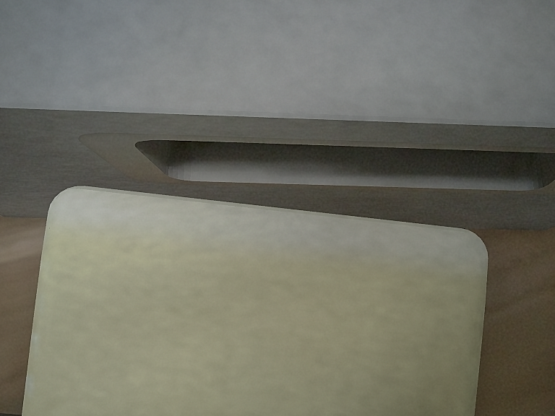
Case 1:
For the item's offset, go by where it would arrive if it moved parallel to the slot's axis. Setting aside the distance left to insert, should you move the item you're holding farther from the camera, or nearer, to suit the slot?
Farther
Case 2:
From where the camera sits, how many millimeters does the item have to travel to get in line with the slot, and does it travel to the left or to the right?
13.6 mm, to the right
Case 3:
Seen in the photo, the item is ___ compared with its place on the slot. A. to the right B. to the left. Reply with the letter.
B
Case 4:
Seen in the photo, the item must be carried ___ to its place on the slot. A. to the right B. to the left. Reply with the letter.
A
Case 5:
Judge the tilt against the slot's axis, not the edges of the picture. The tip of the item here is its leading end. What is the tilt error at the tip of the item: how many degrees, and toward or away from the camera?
11° toward the camera
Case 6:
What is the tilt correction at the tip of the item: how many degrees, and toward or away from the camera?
11° away from the camera
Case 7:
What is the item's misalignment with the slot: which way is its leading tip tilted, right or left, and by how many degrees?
Right, 7 degrees
